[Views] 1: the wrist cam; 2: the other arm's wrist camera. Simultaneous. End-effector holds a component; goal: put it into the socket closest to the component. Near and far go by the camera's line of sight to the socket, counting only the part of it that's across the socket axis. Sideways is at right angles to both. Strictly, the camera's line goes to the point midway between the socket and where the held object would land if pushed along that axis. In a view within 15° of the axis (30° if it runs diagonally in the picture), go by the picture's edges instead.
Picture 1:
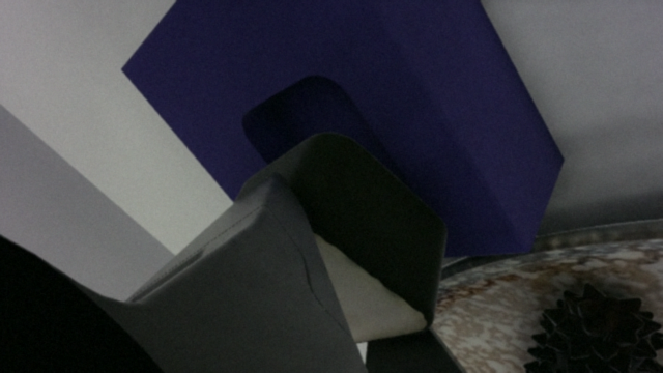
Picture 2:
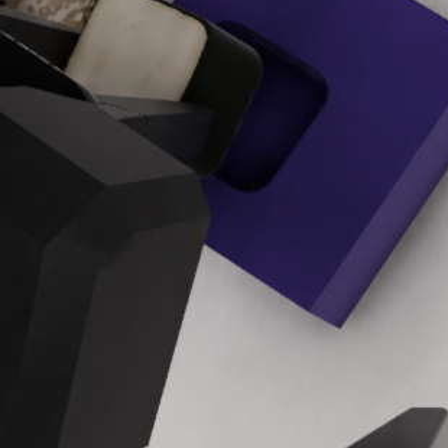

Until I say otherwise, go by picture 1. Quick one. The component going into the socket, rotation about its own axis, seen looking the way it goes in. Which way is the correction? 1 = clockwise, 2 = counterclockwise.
1

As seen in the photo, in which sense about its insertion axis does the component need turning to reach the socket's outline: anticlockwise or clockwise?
clockwise

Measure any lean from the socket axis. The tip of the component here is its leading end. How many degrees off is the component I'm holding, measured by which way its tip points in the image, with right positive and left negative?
-14°

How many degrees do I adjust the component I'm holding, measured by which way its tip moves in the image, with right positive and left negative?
14°

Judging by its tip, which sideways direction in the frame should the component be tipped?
Right

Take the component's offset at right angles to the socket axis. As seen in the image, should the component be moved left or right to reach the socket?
Left

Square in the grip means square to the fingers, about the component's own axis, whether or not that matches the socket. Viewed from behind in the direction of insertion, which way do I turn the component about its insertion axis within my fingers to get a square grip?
Clockwise
